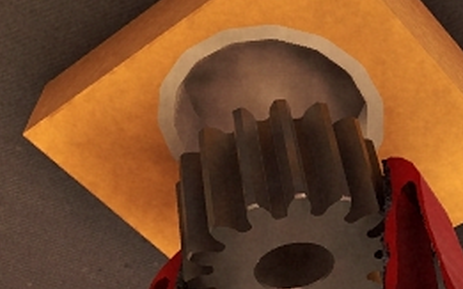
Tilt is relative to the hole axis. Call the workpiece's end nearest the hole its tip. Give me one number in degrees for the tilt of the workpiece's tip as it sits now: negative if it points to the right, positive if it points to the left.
+13°
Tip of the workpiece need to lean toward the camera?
No
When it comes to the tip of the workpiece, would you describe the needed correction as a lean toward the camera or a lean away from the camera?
Away
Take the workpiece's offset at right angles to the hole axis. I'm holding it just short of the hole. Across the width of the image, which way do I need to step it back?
To the left.
